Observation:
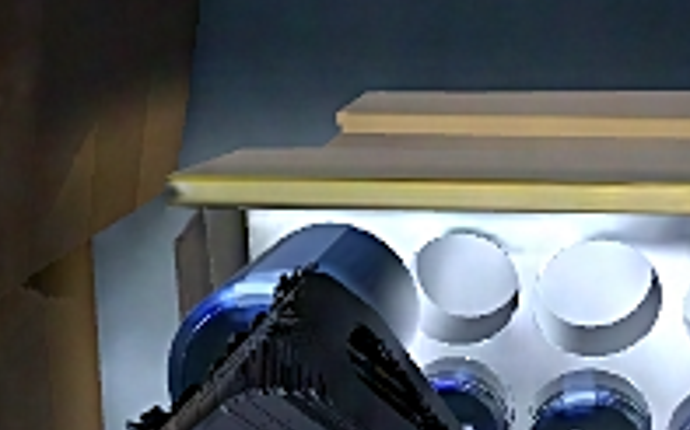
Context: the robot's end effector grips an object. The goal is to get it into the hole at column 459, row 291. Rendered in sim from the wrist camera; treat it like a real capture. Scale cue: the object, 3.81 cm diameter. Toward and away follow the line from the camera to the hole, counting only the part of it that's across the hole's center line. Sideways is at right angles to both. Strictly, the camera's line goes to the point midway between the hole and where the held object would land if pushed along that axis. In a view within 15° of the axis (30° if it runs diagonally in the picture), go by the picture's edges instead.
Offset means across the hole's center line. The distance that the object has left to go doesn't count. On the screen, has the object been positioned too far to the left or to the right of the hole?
It has been positioned too far to the left.

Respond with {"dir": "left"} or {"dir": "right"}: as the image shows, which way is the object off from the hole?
{"dir": "left"}

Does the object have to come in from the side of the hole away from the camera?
No

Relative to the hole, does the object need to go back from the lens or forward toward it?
Back from the lens, 16.3 mm.

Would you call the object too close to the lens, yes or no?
Yes
